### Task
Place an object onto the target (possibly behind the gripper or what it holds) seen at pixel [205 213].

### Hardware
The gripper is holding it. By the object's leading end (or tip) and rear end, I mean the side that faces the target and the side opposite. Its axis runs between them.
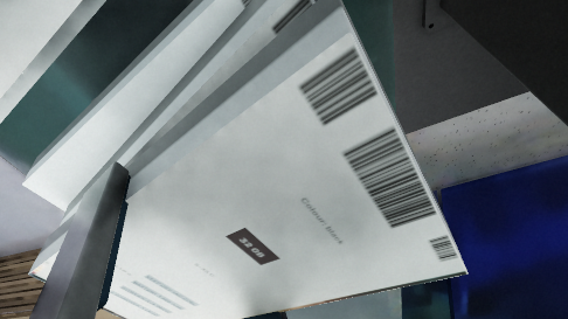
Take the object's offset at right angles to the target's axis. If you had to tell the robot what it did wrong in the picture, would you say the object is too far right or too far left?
I'd say it's too far right.

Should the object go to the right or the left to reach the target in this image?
The left

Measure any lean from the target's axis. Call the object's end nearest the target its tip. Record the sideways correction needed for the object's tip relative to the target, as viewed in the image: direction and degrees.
Left, 6°

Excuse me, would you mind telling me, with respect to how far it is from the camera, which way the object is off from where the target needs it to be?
Too near the camera

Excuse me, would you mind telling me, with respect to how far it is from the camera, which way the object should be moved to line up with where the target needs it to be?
Farther from the camera

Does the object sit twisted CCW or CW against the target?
It sits twisted 2° CW.

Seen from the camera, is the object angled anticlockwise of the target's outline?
No

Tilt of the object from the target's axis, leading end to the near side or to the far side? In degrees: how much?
Far side, 1 deg

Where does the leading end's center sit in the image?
[207, 228]

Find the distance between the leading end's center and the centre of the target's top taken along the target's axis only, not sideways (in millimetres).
13 mm

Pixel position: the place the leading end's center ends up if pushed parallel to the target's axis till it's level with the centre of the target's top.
[207, 207]

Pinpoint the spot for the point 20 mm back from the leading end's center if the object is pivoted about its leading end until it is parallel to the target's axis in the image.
[205, 266]

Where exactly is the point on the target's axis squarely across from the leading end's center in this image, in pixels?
[204, 234]
